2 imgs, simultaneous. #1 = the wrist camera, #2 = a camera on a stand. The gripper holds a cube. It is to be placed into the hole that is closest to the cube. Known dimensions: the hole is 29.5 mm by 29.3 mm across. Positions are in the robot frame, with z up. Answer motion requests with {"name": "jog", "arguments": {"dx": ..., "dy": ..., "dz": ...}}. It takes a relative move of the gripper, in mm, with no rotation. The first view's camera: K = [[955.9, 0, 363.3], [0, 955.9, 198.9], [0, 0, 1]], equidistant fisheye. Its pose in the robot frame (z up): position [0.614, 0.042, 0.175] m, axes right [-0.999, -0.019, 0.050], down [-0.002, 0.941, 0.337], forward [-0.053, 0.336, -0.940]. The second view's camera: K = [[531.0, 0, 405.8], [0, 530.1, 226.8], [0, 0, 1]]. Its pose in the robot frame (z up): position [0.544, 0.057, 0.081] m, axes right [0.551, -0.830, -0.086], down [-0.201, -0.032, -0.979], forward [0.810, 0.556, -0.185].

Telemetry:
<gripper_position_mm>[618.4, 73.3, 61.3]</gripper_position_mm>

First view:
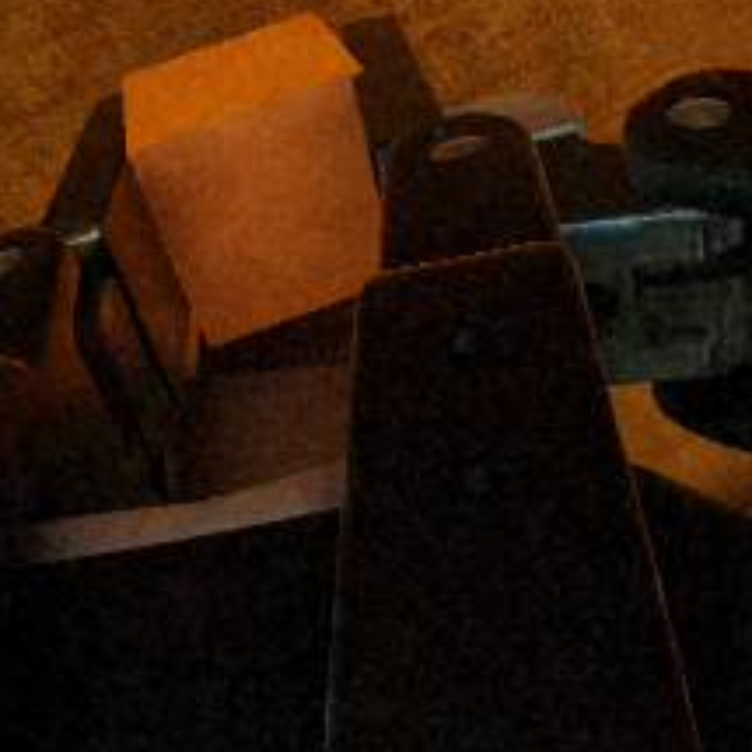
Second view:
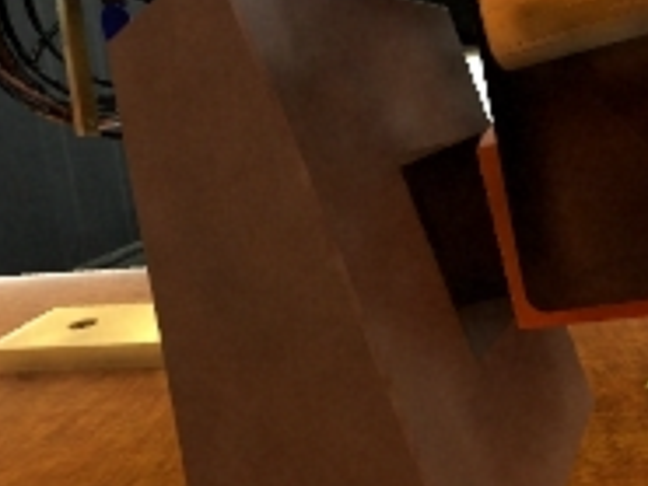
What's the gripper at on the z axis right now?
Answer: 61.3
